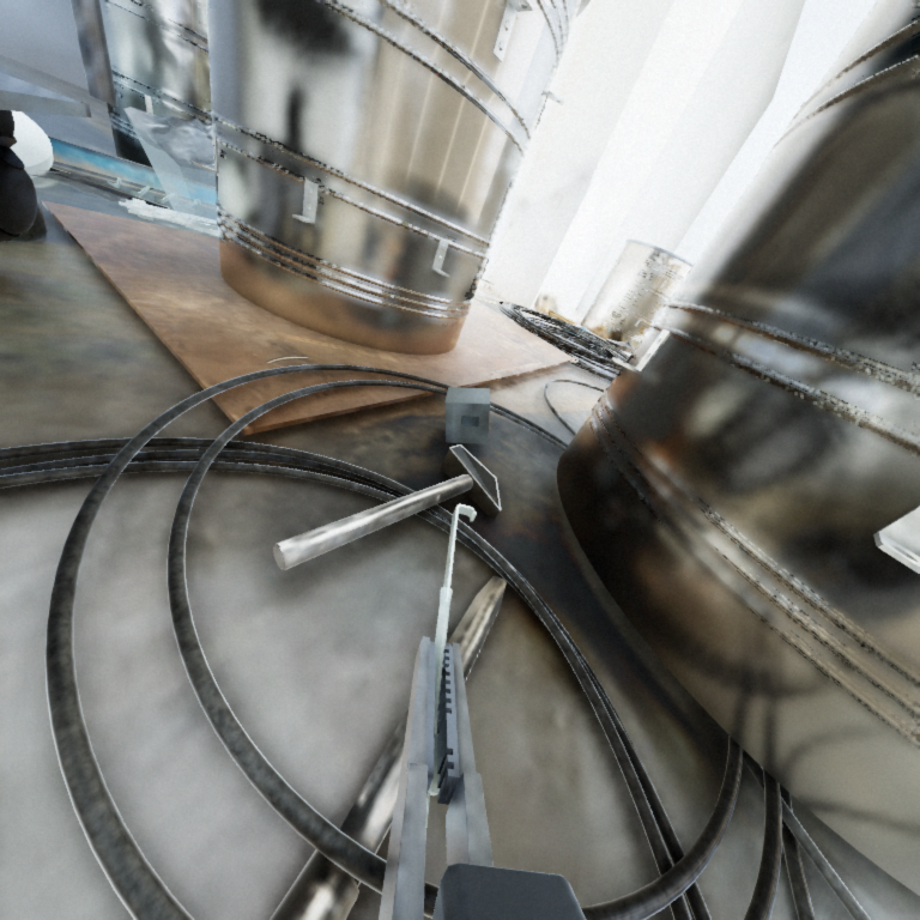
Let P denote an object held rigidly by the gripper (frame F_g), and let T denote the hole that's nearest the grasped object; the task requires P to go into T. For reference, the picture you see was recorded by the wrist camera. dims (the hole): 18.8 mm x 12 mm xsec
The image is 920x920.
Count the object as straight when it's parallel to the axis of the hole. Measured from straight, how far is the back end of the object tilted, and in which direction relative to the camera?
4°, away from the camera
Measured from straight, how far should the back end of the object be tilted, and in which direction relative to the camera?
4°, toward the camera
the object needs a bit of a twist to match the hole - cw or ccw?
ccw
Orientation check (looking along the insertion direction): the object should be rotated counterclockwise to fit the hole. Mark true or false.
True
